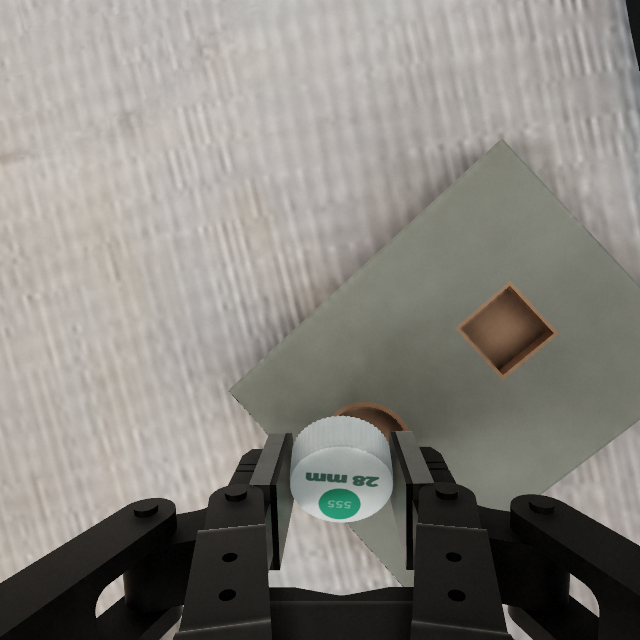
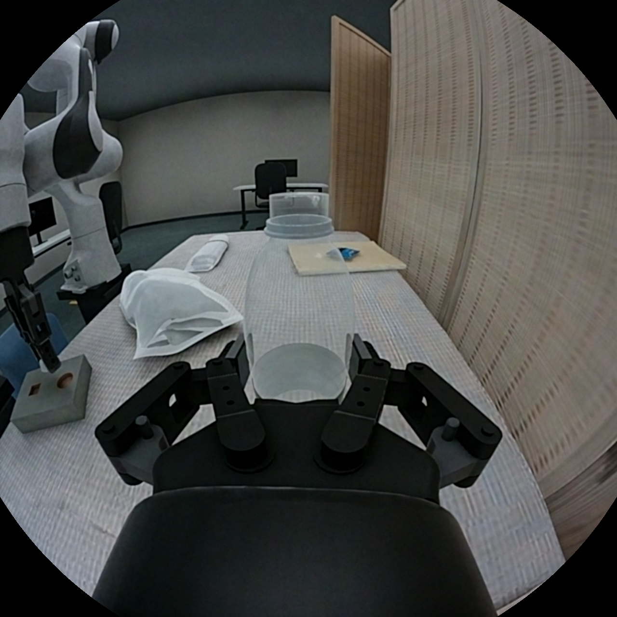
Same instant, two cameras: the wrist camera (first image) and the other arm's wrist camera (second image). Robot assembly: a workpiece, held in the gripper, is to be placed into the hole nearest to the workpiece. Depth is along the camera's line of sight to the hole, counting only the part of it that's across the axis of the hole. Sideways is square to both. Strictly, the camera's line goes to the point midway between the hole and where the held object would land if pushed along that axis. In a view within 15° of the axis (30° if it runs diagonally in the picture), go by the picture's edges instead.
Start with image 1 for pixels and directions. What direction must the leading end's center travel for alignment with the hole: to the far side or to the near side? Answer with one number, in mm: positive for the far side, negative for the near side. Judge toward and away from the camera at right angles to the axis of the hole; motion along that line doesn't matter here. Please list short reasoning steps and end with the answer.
Image 1: leading end at (341, 455), hole at (365, 448)
Image 2: leading end at (51, 368), hole at (64, 380)
Let g be the gap along the axis, d the offset away from image 1's camera, and s the offset to the right in image 1
s ≈ -7.6 mm
In image 1 it looks 3.5 mm out along the axis: 0.34 g + 0.94 d + 0.05 s = 3.5
In image 2 it looks 24.2 mm out along the axis: 0.87 g - 0.01 d + 0.49 s = 24.2
Solving: g = 32.0 mm, d = -7.5 mm
Answer: 7.5
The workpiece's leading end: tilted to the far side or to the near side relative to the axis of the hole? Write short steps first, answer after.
Leading end at (341, 455)
10 mm back along its center line: (341, 478)
If it were straight, that would be at (337, 467)
The difference has a component of 10.7 px to the far side
At about 3.27 px/mm, that's 10.7 / 3.27 = 3.3 mm
Its rear end leans asin(3.3 / 10) = 19° that way, so its leading end points to the near side
Answer: near side
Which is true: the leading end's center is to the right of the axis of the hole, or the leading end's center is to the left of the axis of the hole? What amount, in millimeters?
7.6 mm left
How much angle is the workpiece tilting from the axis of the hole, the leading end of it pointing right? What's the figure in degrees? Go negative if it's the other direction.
-11
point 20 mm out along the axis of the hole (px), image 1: (362, 468)
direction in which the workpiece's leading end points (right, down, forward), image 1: [0.03, -0.44, 0.90]
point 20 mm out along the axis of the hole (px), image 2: (57, 369)
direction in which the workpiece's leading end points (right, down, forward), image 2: [0.03, 0.99, 0.16]
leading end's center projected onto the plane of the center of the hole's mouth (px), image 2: (62, 385)
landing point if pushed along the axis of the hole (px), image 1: (349, 425)
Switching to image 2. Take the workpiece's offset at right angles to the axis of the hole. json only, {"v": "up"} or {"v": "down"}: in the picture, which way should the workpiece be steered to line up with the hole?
{"v": "up"}
